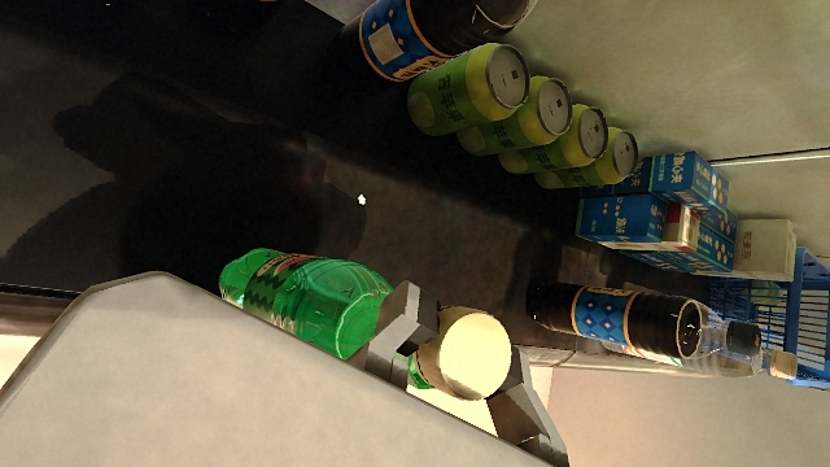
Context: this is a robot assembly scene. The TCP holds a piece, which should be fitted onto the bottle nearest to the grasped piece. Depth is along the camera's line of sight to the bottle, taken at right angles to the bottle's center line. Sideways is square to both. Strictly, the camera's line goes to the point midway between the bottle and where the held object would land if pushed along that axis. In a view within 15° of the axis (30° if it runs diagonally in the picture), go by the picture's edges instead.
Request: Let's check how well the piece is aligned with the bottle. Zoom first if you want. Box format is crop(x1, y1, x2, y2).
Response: crop(360, 280, 510, 430)
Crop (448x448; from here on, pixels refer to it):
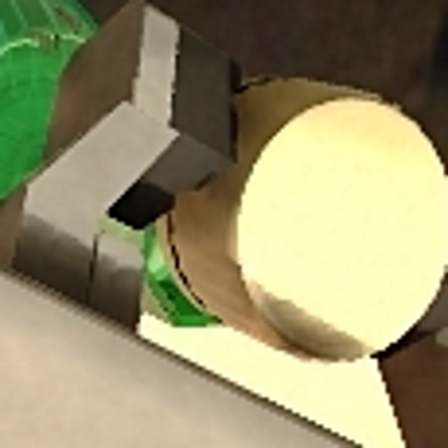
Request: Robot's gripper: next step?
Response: Swing the piece's back end 13° away from the camera, pivoting on its leading end. Shift the piece 5 mm down in the image. Then slide it straight on.
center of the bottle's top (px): (219, 231)
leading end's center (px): (267, 201)
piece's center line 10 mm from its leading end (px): (309, 214)
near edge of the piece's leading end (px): (162, 161)
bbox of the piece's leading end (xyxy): [154, 76, 370, 328]
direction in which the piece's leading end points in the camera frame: [-0.42, 0.09, 0.90]
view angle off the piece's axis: 31°
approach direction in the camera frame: [-0.60, -0.01, 0.80]
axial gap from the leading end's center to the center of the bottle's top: 6 mm
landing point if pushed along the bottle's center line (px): (235, 190)
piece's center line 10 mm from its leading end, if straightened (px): (323, 220)
